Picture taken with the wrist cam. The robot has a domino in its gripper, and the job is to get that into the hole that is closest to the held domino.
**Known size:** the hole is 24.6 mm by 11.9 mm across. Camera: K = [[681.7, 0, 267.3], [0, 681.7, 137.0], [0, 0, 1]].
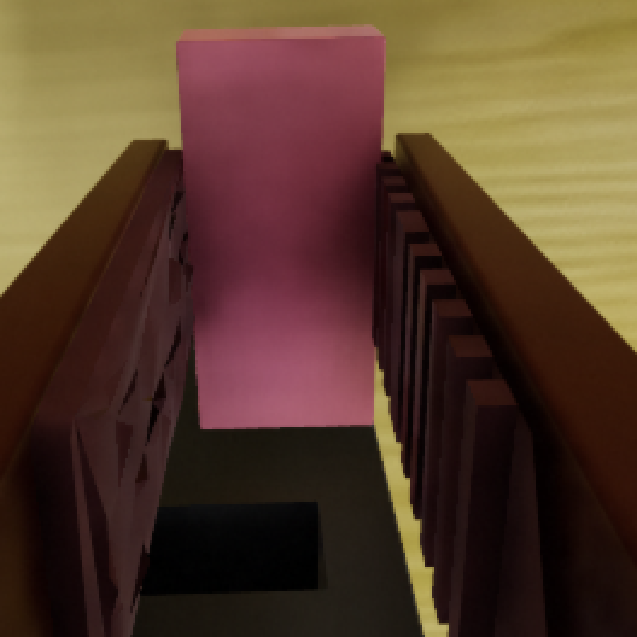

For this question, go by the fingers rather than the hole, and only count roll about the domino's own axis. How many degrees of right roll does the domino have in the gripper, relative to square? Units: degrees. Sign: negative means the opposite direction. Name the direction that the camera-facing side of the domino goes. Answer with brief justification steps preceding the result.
Across its leading end, its midline runs from x=202, y=408 to x=369, y=404
Square in the fingers, that would run from x=202, y=407 to x=369, y=405
So it's rolled about 1° right
Final answer: +1

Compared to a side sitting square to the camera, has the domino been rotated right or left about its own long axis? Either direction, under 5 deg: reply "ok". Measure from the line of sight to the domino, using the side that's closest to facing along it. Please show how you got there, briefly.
Across its leading end, its midline runs from x=202, y=408 to x=369, y=404
Square to the camera, that would run from x=202, y=407 to x=369, y=406
So it's rolled about 2° right
Final answer: ok

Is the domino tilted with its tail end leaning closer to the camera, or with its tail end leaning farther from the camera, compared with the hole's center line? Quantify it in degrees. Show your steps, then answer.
If it were straight, the domino would be seen about 50° from end-on
It's seen about 50° from end-on
Its tail end leans 50 - 50 = 0°
Final answer: 0 deg

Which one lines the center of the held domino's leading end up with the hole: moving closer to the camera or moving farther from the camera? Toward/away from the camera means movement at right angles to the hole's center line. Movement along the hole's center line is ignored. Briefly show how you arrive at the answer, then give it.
Leading end at x=285, y=406, hole at x=219, y=545
Gap along the axis ≈ 14.5 mm
Pushed straight in, it lands at x=287, y=501
Its miss has a component of 40.2 px farther from the camera
Scale that way ≈ 6.88 px/mm
Offset = 40.2 / 6.88 = 5.8 mm
Final answer: Closer

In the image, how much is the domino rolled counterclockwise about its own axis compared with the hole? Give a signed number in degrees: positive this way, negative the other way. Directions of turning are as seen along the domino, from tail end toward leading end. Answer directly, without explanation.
0
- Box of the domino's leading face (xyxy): [199, 384, 374, 431]
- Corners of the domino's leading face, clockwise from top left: x=204, y=388, x=364, y=384, x=374, y=426, x=199, y=431
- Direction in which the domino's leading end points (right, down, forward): [0.02, 0.95, 0.31]
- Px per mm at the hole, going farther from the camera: 7.4
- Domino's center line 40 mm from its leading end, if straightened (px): x=280, y=83
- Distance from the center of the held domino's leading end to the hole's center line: 10.3 mm
